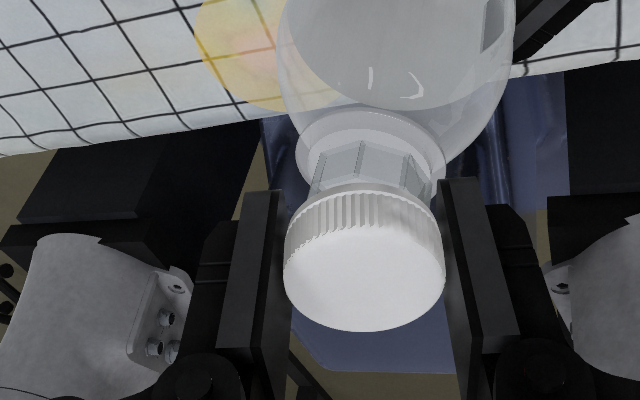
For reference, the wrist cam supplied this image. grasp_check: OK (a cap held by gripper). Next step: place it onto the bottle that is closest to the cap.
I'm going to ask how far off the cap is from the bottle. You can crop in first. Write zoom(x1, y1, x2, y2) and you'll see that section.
zoom(230, 140, 490, 400)
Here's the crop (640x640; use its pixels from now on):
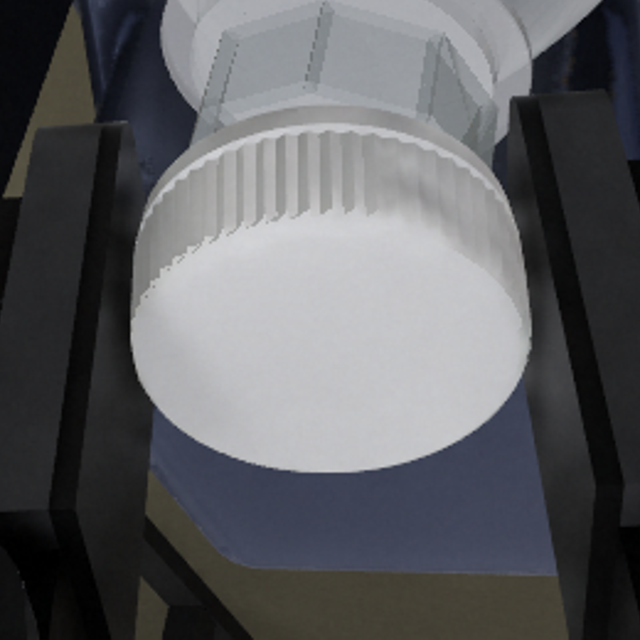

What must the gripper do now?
Swing the cap's tail end 9° left and 10° away from the camera, pivoting on its leading end. Move the cap 2.7 mm towards the camera. Then slide it straight on.

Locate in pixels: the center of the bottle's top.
[331, 183]

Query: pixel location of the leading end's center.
[325, 241]

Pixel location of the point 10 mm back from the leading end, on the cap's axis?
[328, 340]

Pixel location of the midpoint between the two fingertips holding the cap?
[326, 251]

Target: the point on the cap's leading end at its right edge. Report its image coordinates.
[510, 256]

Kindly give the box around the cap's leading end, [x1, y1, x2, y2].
[139, 101, 513, 361]

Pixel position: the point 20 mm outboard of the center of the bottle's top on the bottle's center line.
[287, 405]

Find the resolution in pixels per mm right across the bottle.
12.8

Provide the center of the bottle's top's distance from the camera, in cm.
12.3 cm

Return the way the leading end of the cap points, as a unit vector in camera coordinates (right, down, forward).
[0.02, -0.68, 0.73]

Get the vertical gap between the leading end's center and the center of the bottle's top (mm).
3.8 mm

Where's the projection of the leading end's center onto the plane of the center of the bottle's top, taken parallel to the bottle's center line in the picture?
[333, 203]

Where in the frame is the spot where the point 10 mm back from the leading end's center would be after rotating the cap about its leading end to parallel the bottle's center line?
[304, 350]
